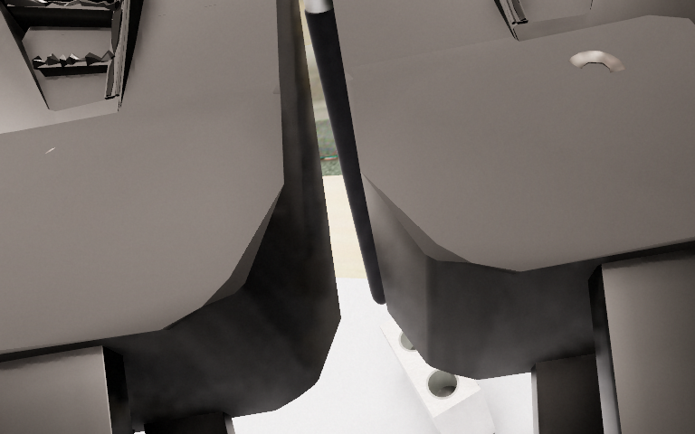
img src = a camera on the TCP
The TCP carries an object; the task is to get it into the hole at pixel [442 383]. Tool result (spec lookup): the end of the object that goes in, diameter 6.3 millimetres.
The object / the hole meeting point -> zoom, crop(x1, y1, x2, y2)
crop(300, 200, 520, 420)
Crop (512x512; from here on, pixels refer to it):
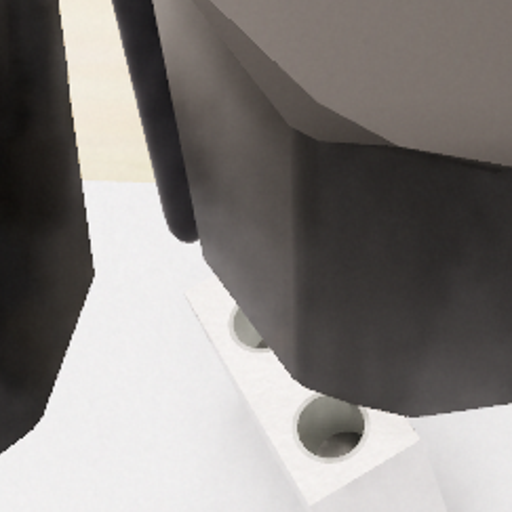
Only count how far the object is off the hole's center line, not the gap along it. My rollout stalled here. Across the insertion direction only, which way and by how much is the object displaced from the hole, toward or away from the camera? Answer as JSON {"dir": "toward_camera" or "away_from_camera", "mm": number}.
{"dir": "away_from_camera", "mm": 14.8}
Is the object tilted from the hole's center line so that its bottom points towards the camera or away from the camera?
away
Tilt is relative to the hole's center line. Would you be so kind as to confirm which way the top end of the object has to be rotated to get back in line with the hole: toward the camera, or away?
Away
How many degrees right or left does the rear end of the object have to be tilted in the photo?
8.9° left.
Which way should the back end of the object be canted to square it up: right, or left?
It should be canted left.
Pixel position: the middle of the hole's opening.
[330, 425]
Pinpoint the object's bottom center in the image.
[190, 235]
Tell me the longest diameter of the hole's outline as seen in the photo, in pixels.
68 px
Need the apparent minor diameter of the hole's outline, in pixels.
63 px
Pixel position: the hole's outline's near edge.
[345, 455]
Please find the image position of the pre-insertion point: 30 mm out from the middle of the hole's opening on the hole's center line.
[285, 325]
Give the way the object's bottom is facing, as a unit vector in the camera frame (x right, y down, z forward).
[0.16, 0.69, 0.70]
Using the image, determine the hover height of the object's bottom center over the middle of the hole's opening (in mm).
37.7 mm
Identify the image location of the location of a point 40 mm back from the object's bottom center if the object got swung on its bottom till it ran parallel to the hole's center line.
[96, 47]
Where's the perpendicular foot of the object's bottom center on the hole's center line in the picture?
[272, 295]
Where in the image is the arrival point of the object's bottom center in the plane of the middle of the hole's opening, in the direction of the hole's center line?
[255, 366]
